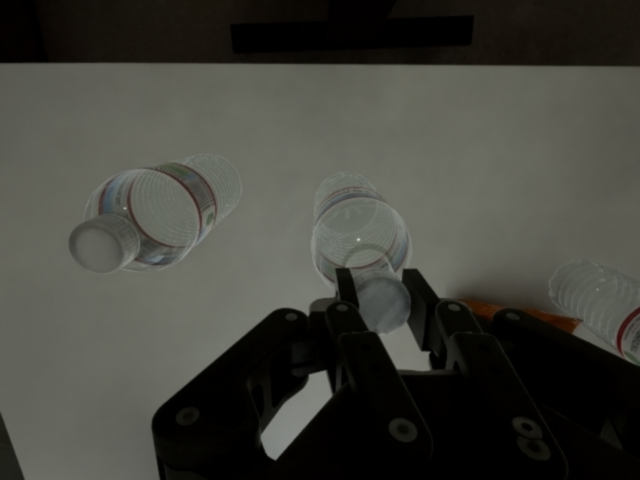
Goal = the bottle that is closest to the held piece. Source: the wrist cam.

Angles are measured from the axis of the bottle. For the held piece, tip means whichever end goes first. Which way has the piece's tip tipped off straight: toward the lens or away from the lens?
Away from the lens, by 8°.
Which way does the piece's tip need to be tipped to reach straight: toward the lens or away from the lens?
Toward the lens, by 8°.
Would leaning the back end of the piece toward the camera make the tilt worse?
Yes
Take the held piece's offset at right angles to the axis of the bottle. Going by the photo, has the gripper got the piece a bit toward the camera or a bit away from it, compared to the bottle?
A bit away from the camera, 3.2 mm.
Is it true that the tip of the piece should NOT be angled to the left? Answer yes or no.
yes
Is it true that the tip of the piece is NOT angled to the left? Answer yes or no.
no
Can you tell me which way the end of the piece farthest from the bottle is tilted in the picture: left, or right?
Right
